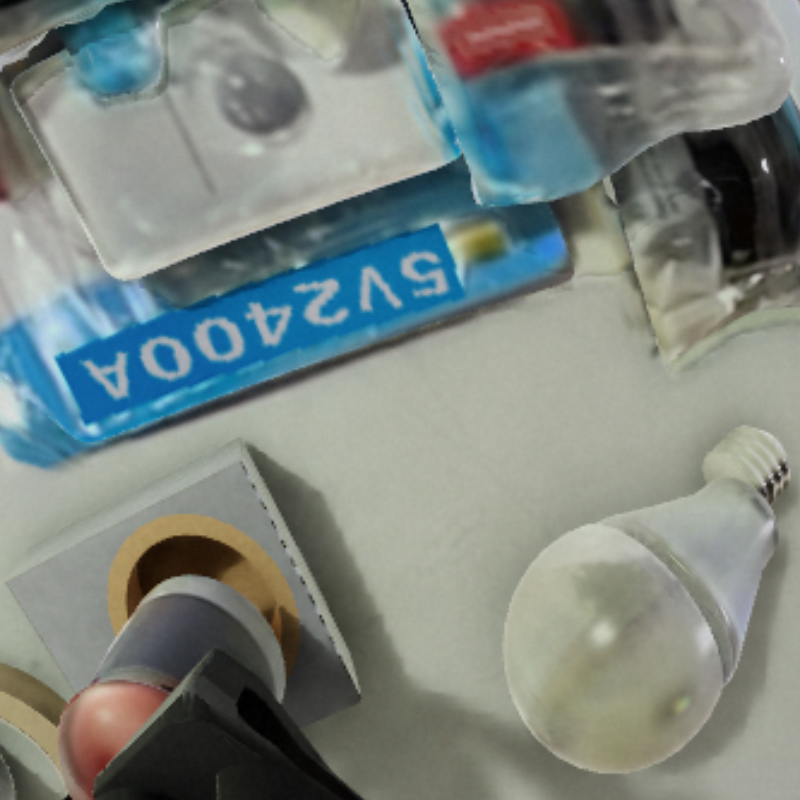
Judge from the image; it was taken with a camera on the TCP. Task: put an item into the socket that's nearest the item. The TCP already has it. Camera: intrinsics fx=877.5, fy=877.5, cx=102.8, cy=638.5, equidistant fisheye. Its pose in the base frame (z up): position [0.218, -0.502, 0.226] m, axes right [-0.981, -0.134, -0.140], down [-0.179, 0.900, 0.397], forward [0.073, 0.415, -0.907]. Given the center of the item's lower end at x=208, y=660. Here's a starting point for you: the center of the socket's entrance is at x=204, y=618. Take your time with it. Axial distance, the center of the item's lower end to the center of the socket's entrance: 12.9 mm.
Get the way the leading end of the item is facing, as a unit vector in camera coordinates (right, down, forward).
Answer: [0.29, -0.34, 0.90]
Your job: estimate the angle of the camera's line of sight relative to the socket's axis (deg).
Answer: 22 degrees
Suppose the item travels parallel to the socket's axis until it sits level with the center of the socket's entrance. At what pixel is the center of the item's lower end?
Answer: x=210, y=641
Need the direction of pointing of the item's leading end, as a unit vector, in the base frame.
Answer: [-0.16, 0.03, -0.99]
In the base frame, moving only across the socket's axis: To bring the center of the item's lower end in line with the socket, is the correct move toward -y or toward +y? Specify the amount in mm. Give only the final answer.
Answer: -y, 6 mm
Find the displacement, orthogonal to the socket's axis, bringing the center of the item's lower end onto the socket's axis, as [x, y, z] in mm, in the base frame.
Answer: [2.9, -6.5, 0.0]
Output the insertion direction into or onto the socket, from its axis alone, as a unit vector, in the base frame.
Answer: [0.00, 0.00, -1.00]
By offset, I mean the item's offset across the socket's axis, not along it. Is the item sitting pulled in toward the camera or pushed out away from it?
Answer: Pushed out away from the camera, 7 mm.
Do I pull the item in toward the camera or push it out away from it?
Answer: Pull it in toward the camera, 7 mm.
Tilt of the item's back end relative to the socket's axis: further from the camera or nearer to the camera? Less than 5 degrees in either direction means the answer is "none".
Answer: none
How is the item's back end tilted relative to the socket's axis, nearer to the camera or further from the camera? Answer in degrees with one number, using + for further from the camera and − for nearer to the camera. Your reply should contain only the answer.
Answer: -3
